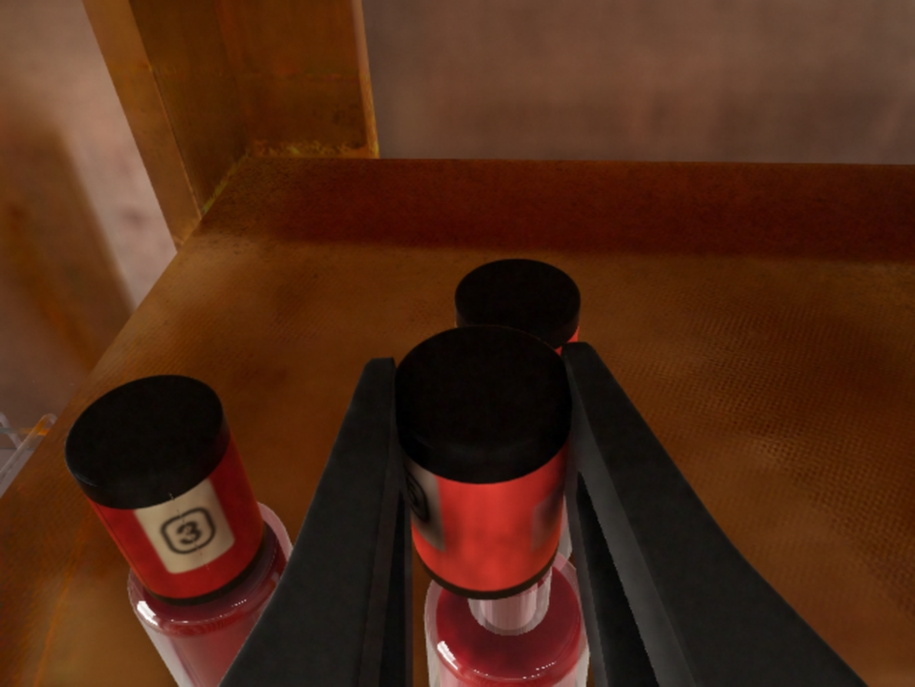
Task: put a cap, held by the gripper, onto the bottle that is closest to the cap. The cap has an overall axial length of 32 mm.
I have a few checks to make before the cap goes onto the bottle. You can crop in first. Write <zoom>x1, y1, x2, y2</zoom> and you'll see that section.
<zoom>300, 300, 680, 680</zoom>
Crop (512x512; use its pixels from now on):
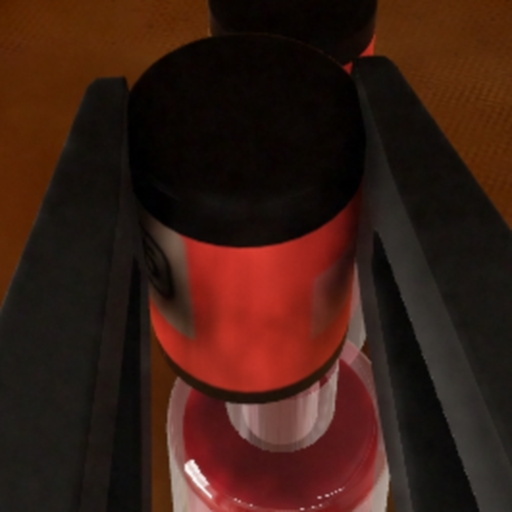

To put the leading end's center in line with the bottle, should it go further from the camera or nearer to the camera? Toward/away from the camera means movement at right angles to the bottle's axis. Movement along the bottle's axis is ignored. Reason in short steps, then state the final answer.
Leading end at [250, 312], bottle at [281, 346]
Gap along the axis ≈ 4.3 mm
Pushed straight on, it lands at [250, 334]
Its miss has a component of 11.3 px further from the camera
Scale that way ≈ 7.83 px/mm
Offset = 11.3 / 7.83 = 1.4 mm
=> nearer
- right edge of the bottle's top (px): [340, 347]
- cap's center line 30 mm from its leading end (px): [243, 122]
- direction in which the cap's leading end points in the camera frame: [0.05, 0.74, 0.67]
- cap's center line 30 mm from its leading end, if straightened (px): [246, 117]
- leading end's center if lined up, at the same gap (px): [281, 324]
